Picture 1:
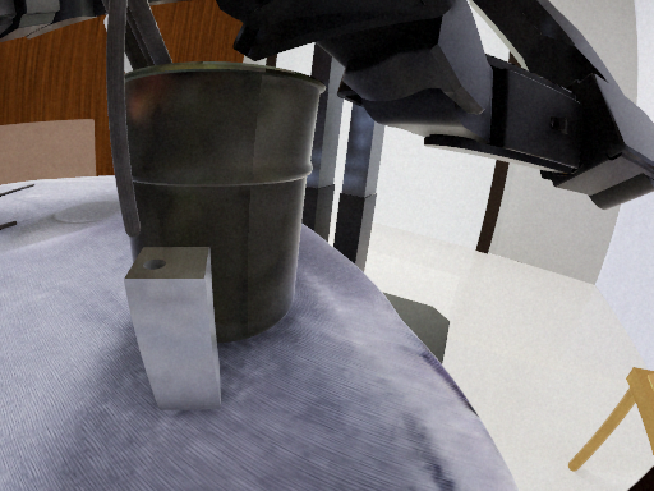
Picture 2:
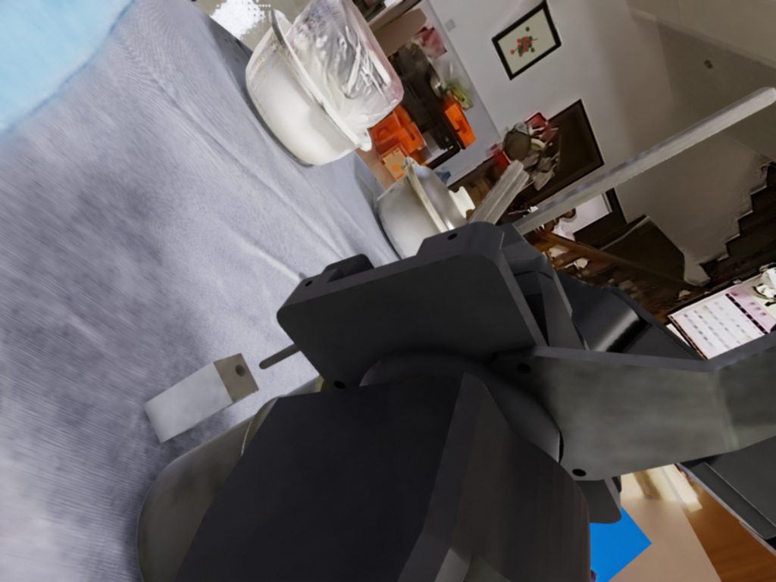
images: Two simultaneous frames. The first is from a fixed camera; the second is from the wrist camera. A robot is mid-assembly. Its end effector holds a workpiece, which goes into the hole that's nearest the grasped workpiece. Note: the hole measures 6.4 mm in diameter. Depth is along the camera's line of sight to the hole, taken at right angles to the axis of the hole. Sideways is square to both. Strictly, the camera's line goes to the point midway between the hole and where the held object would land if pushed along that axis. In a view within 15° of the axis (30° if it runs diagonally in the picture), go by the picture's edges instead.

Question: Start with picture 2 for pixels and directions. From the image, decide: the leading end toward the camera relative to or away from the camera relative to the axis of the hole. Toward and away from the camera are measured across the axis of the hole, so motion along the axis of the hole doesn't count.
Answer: away
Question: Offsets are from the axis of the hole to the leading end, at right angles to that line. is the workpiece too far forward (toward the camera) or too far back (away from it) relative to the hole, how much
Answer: too far back, 6 mm
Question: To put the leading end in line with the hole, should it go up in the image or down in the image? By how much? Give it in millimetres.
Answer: up, 3 mm
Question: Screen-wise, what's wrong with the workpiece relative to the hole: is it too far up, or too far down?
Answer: It's too far down on the screen.
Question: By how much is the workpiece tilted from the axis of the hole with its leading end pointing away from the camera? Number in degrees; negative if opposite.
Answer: -7.3
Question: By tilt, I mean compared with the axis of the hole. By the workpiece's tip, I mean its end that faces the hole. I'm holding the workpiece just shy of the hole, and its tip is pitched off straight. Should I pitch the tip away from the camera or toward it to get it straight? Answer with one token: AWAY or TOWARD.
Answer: AWAY
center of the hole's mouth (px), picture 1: (154, 264)
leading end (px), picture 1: (134, 235)
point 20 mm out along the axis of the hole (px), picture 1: (149, 190)
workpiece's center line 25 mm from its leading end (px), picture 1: (119, 141)
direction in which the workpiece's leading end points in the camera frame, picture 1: [0.02, 0.93, 0.37]
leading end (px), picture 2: (260, 366)
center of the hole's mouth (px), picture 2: (240, 370)
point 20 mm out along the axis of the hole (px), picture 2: (270, 352)
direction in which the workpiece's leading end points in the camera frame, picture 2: [-0.87, 0.47, 0.18]
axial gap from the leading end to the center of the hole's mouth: 7 mm
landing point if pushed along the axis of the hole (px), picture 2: (250, 372)
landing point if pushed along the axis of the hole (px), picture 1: (137, 259)
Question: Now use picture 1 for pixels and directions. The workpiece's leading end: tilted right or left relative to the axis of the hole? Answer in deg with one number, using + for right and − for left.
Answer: 6.8
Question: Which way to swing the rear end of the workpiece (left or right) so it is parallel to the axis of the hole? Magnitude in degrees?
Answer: right, 6.8 degrees
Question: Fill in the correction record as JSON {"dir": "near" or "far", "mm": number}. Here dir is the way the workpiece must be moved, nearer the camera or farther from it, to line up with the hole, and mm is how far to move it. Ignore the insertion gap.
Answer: {"dir": "near", "mm": 4}
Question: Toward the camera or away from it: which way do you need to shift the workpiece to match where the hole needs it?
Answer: Toward
